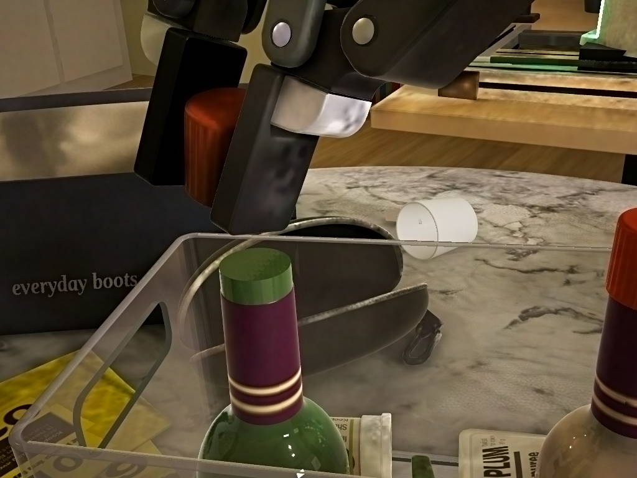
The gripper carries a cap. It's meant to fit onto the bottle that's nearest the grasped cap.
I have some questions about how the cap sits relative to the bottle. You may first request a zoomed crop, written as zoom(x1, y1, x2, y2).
zoom(60, 70, 380, 390)
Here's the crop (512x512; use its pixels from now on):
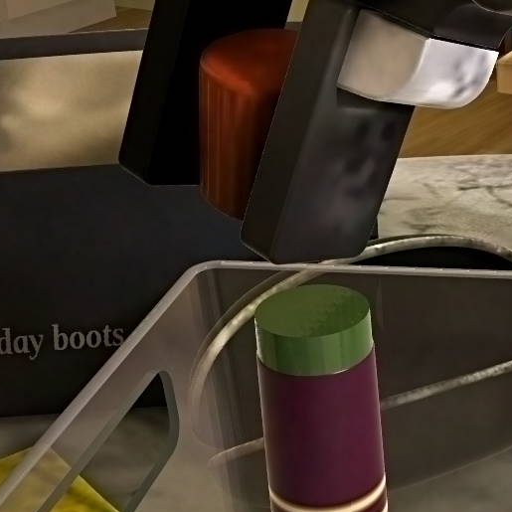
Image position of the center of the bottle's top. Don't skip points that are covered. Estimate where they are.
(312, 309)
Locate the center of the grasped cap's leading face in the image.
(276, 186)
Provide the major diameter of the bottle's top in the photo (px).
116 px
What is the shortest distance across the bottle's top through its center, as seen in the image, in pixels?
52 px
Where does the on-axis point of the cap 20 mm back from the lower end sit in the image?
(280, 69)
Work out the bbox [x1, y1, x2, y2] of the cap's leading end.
[199, 149, 352, 227]
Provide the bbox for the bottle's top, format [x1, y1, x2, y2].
[253, 284, 369, 337]
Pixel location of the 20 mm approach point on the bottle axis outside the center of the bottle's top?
(302, 204)
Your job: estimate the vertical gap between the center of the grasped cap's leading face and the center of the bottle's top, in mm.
28 mm
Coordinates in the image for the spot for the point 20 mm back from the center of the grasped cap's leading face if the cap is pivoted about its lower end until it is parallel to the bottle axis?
(264, 61)
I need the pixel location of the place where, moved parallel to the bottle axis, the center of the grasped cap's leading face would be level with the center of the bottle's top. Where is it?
(292, 341)
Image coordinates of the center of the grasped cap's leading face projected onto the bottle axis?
(298, 161)
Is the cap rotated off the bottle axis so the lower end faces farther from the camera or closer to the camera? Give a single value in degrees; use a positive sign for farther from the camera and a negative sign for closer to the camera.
10
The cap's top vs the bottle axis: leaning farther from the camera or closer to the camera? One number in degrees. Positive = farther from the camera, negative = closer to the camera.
-10
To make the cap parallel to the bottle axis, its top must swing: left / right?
Left
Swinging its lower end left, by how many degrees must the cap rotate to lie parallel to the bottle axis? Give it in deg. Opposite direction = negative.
-6
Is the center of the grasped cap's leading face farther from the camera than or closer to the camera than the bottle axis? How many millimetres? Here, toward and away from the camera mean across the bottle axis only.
Closer, 11 mm
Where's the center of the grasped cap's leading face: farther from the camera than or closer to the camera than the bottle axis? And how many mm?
Closer, 11 mm
